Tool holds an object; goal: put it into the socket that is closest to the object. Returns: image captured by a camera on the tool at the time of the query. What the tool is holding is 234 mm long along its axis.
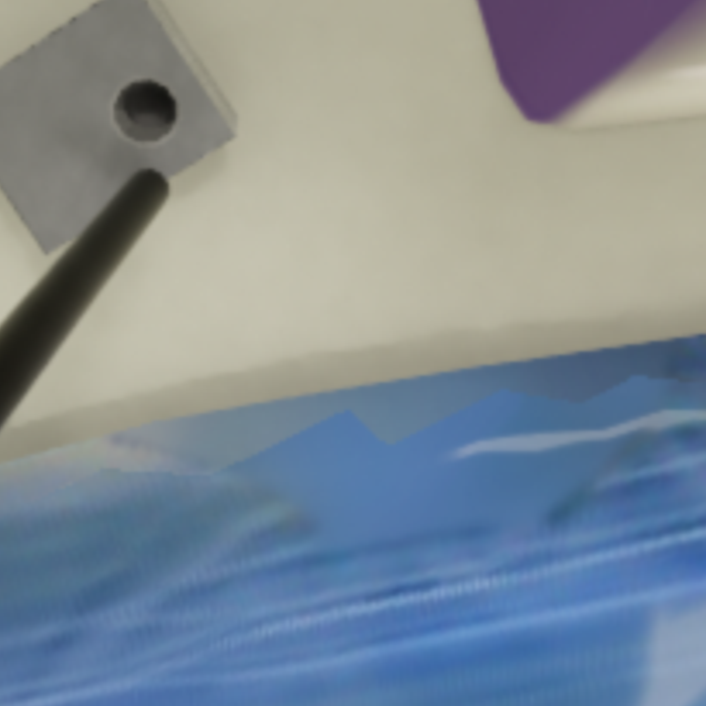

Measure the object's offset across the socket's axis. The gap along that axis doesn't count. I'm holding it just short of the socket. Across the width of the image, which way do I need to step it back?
To the left.
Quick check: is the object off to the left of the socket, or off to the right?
It's off to the right.
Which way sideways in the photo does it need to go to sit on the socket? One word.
left
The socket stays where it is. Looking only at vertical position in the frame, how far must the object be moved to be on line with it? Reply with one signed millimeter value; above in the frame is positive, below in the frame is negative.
+13.8 mm
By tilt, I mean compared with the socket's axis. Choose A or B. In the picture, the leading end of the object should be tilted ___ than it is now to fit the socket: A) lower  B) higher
A
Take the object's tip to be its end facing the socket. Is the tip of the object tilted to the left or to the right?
The tip is tilted to the right.
